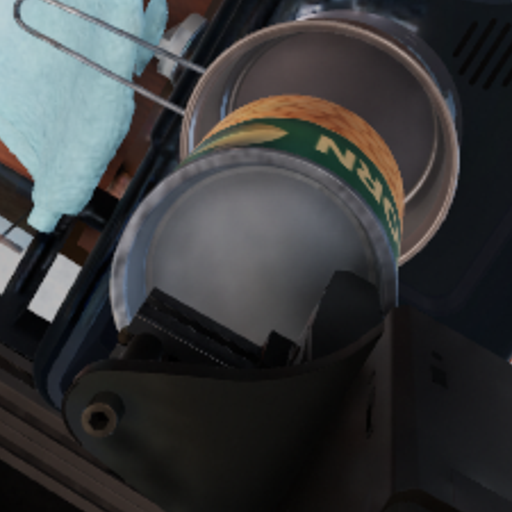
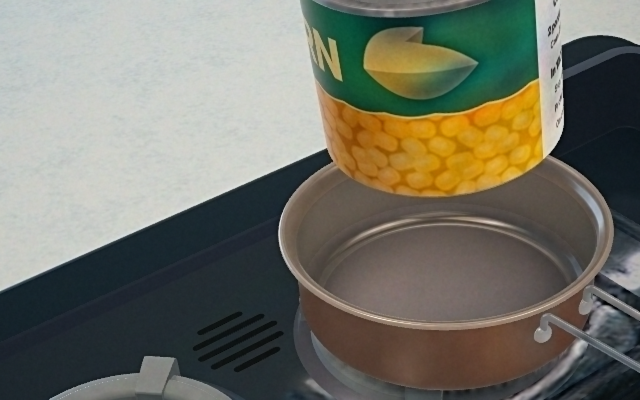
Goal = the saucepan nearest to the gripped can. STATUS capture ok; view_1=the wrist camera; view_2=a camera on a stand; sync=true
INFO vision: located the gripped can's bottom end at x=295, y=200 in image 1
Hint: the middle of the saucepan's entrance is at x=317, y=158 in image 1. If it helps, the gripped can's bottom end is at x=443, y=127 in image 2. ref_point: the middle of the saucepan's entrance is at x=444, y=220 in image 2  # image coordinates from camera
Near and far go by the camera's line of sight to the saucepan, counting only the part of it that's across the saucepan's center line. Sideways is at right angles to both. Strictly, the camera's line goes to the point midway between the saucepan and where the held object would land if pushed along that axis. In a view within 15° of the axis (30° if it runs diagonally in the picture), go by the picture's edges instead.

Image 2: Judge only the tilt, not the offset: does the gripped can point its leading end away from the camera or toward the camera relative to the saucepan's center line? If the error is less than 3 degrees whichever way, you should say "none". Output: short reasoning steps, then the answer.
If it were straight, the gripped can would be seen about 59° from end-on
It's seen about 57° from end-on
Its tail end leans 59 - 57 = 2° toward the camera, so its leading end points away from the camera
=> none

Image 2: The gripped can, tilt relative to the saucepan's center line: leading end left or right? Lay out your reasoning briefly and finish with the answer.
Leading end at x=443, y=127
30 mm back along its center line: x=433, y=32
If it were straight, that would be at x=441, y=29
The difference has a component of 8.2 px left
At about 3.81 px/mm, that's 8.2 / 3.81 = 2.2 mm
Its tail end leans asin(2.2 / 30) = 4° that way, so its leading end points right
=> Right

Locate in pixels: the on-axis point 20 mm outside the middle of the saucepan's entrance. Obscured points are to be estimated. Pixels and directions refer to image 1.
x=305, y=183

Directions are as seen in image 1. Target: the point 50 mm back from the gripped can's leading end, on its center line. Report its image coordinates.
x=258, y=280

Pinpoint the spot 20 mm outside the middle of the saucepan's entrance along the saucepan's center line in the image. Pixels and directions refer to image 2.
x=442, y=163

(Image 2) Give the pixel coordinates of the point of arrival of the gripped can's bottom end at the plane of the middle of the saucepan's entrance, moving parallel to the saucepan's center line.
x=445, y=220

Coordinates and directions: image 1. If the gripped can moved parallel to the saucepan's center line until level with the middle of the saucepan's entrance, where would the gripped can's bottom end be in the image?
x=316, y=159

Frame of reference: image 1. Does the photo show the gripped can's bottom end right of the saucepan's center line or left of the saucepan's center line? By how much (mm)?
Left, 0.3 mm

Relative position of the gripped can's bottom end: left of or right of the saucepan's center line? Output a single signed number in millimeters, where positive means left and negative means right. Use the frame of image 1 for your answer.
0.3

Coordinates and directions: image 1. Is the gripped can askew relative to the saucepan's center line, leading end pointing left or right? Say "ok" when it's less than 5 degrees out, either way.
ok

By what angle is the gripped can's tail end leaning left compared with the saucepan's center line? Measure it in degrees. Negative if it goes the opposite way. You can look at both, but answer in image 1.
-1
